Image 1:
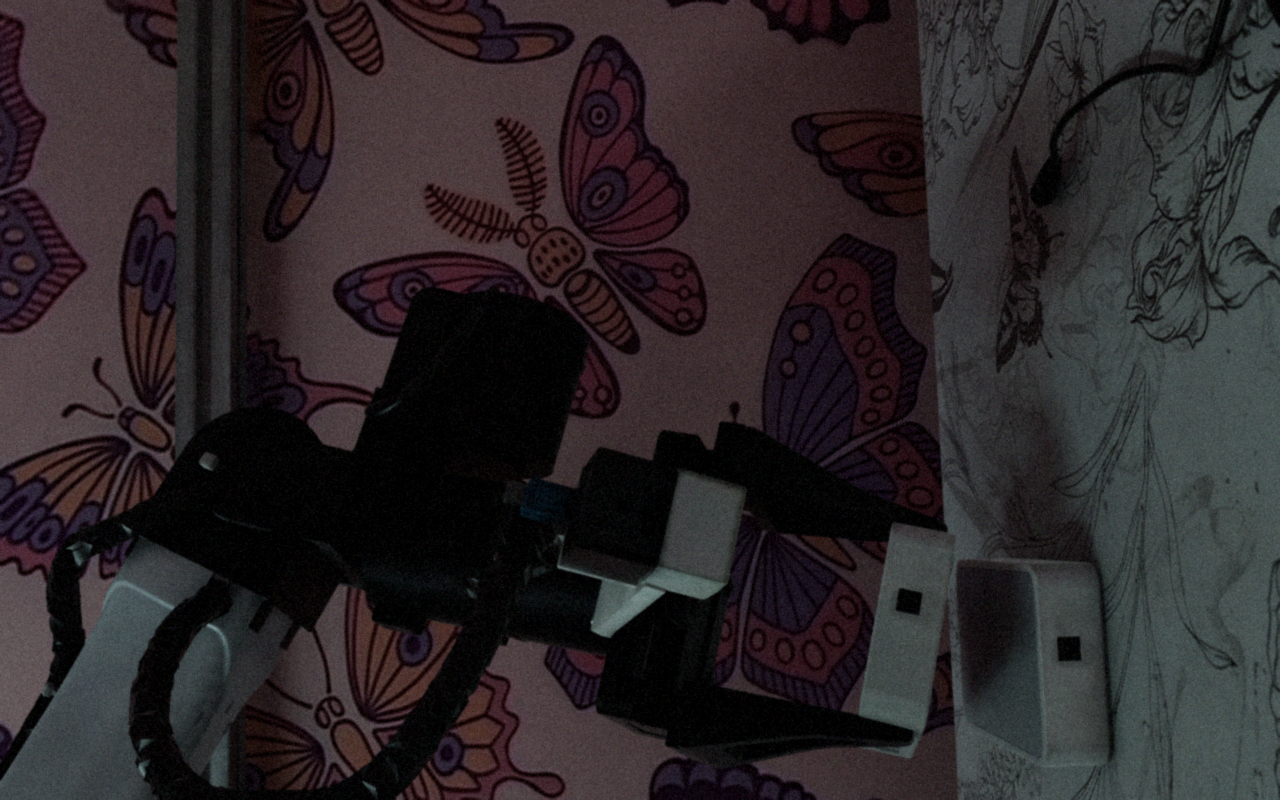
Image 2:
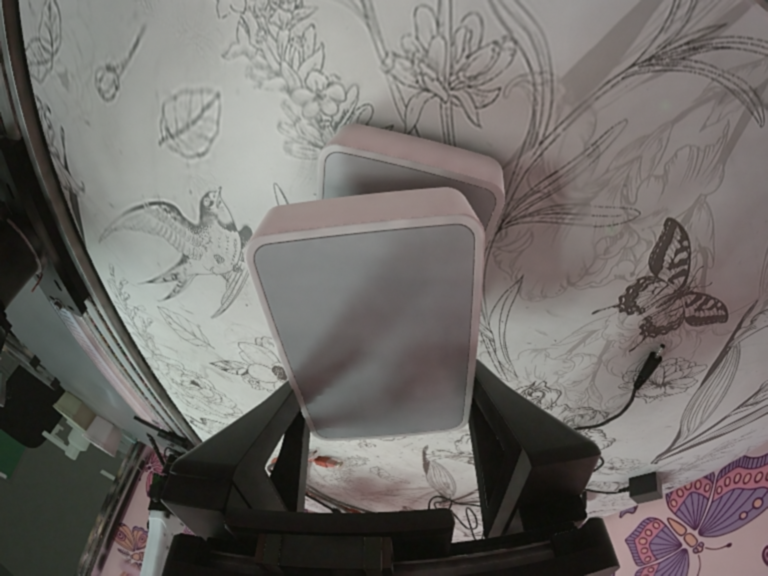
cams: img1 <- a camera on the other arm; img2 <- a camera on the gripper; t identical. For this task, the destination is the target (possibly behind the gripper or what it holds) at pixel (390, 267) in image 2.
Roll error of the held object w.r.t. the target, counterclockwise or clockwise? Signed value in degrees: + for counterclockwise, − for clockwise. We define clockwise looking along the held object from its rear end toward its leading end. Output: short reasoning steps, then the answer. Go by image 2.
Across its leading end, its midline runs from (292, 324) to (464, 308)
Matched to the target, that would run from (289, 306) to (460, 326)
So it's rolled about 15° counterclockwise
Answer: 15
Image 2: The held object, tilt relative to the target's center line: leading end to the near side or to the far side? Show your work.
If it were straight, the held object would be seen about 52° from end-on
It's seen about 39° from end-on
Its rear end leans 52 - 39 = 13° to the near side, so its leading end points to the far side
Answer: far side
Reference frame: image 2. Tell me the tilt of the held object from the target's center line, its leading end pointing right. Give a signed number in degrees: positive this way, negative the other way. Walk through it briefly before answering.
Leading end at (377, 317)
20 mm back along its center line: (378, 354)
If it were straight, that would be at (364, 360)
The difference has a component of 11.8 px right
At about 2.93 px/mm, that's 11.8 / 2.93 = 4.0 mm
Its rear end leans asin(4.0 / 20) = 12° that way, so its leading end points left
Answer: -12
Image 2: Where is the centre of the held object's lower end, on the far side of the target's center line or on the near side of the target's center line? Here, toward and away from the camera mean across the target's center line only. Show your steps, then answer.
Image 2: leading end at (377, 317), target at (390, 267)
Image 1: leading end at (934, 654), target at (995, 653)
Let g be the gap along the axis, d the offset away from image 2's camera, and s the offset to the right in image 2
s ≈ 0.9 mm
In image 2 it looks 19.3 mm out along the axis: 0.69 g + 0.72 d = 19.3
In image 1 it looks 21.4 mm out along the axis: 0.96 g - 0.28 d - 0.04 s = 21.4
Solving: g = 23.6 mm, d = 4.2 mm
Answer: far side
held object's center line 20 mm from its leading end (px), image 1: (879, 642)
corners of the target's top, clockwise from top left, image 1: (954, 557), (1034, 563), (1047, 773), (962, 726)
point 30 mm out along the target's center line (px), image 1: (914, 655)
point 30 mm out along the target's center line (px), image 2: (373, 323)
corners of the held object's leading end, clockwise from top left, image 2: (258, 206), (466, 184), (459, 390), (319, 402)
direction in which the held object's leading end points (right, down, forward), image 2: [-0.03, -0.57, 0.82]
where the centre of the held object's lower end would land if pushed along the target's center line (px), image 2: (390, 274)
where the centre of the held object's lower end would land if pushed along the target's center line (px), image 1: (998, 652)
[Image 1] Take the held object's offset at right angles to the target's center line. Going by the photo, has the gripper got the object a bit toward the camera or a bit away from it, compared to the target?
A bit toward the camera, 4.2 mm.
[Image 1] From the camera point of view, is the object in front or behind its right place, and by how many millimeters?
In front, 4.2 mm
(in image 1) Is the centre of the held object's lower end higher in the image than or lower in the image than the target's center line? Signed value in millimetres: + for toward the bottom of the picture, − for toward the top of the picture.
-0.2
